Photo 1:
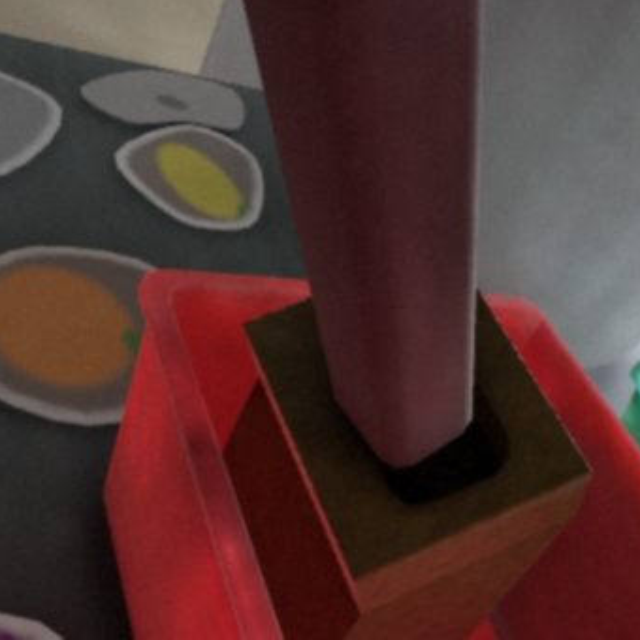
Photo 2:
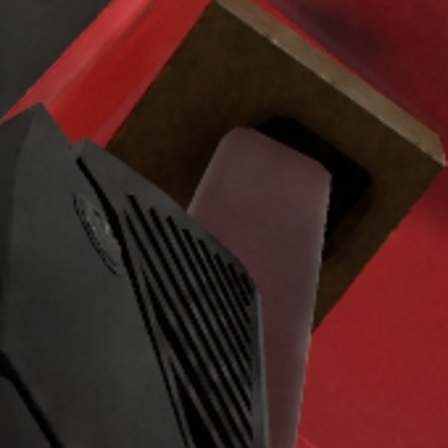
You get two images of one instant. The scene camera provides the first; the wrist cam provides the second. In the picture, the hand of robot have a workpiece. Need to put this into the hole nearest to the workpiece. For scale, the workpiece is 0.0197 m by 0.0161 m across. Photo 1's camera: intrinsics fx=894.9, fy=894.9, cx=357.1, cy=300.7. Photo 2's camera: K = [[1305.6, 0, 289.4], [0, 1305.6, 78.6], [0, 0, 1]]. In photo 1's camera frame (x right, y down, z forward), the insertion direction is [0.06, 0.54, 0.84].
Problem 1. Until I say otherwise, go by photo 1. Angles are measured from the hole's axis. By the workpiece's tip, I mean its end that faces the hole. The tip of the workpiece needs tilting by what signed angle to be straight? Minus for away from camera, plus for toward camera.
-2°
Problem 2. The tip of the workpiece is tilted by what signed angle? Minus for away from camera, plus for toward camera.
+2°
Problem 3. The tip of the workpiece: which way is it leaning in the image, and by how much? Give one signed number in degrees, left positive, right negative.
-2°
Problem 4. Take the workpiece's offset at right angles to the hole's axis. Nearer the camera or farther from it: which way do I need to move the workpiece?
Nearer the camera.
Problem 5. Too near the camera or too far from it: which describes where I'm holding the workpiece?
Too far from it.
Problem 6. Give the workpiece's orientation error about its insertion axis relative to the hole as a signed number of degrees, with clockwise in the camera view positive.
-10°
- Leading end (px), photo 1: (400, 401)
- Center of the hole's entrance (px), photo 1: (427, 421)
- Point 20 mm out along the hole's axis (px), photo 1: (428, 357)
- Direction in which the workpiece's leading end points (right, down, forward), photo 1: [0.09, 0.57, 0.82]
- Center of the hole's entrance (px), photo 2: (295, 191)
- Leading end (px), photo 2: (264, 187)
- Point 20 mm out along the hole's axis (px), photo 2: (292, 232)
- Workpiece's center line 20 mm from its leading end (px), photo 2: (252, 226)
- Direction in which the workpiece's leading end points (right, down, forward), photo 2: [0.07, -0.22, 0.97]
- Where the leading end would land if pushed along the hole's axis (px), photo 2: (264, 186)
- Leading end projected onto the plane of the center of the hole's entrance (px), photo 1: (400, 402)
